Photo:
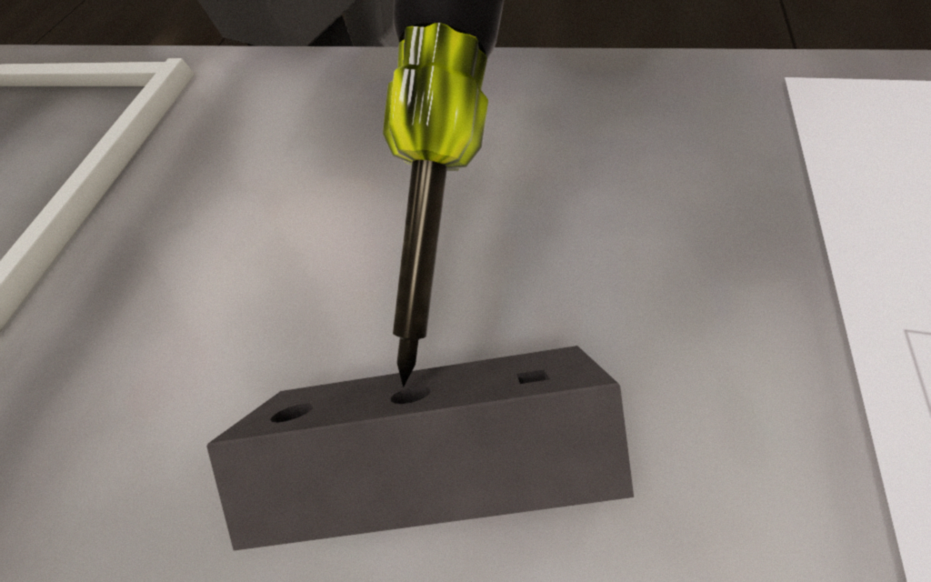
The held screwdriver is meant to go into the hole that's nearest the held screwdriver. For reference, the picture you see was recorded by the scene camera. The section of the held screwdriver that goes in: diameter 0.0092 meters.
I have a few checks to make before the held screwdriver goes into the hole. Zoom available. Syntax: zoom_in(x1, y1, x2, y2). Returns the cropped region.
zoom_in(350, 270, 520, 440)
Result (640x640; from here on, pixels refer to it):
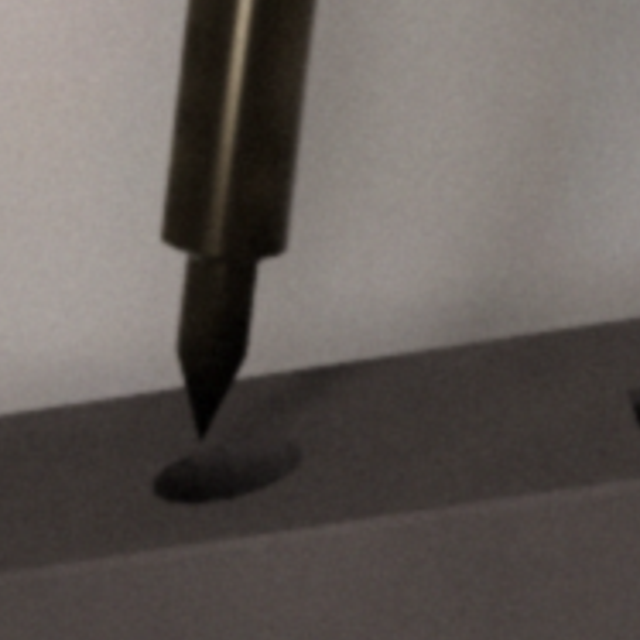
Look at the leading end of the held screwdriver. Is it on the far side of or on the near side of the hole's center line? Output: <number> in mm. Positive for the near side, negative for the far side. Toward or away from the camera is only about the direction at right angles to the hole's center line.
-5.2
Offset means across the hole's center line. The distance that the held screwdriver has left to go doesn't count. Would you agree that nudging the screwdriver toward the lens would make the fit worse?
No
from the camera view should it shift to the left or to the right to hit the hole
to the right
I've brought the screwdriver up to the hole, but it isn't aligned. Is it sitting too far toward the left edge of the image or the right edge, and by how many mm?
The left edge, 1.6 mm
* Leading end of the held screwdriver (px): (200, 443)
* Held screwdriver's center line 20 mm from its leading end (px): (232, 174)
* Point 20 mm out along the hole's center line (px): (175, 189)
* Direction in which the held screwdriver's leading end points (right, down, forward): [-0.13, 0.99, 0.09]
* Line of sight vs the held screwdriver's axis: 69°
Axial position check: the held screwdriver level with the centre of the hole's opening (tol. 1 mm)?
Yes
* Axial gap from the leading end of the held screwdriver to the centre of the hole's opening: 0.5 mm
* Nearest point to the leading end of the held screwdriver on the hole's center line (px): (227, 462)
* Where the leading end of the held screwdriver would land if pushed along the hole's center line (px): (201, 449)
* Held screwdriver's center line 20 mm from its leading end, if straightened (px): (149, 176)
